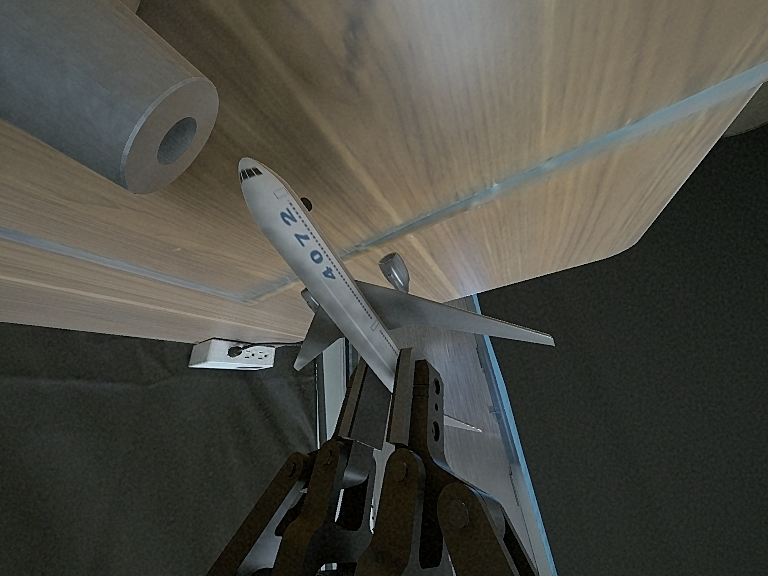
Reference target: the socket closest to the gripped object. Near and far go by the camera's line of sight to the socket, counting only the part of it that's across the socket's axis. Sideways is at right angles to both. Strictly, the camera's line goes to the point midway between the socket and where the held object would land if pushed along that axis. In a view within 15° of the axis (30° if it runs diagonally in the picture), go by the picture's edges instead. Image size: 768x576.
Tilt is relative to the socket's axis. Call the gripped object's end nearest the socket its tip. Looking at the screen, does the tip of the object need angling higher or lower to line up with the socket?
Lower

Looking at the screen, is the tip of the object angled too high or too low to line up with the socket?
Too high

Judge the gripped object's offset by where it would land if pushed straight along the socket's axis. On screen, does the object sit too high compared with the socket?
Yes

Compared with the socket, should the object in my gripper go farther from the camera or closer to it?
It should go farther from the camera.
